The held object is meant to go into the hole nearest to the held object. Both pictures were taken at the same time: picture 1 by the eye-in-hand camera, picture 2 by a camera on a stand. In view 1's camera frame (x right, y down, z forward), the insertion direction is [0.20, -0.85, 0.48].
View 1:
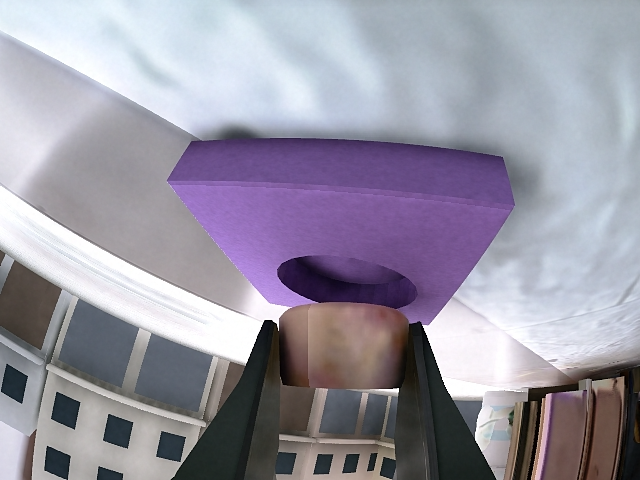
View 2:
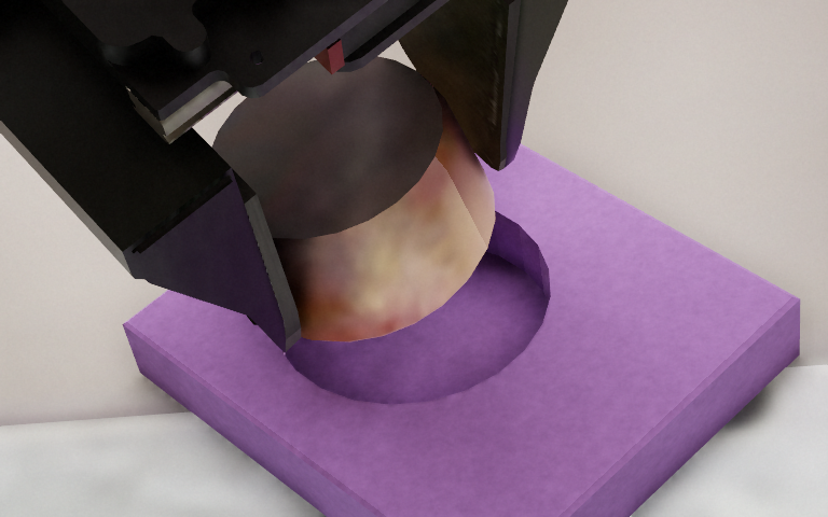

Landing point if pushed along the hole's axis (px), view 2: (373, 273)
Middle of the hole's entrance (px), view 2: (409, 295)
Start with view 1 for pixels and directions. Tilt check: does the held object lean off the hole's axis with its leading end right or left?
Left
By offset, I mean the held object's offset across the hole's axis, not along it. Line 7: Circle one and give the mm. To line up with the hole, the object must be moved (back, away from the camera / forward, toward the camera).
Forward, toward the camera, 10.5 mm
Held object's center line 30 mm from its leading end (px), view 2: (323, 143)
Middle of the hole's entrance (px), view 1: (346, 288)
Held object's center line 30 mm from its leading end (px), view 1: (341, 388)
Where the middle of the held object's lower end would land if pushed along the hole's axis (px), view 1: (347, 297)
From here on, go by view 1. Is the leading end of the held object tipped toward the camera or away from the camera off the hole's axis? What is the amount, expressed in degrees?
Toward, 1°
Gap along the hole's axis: 9.9 mm
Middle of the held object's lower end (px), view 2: (366, 240)
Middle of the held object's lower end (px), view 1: (344, 318)
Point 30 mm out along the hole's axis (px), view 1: (332, 361)
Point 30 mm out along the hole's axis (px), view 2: (389, 191)
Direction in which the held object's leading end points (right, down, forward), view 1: [0.05, -0.88, 0.47]
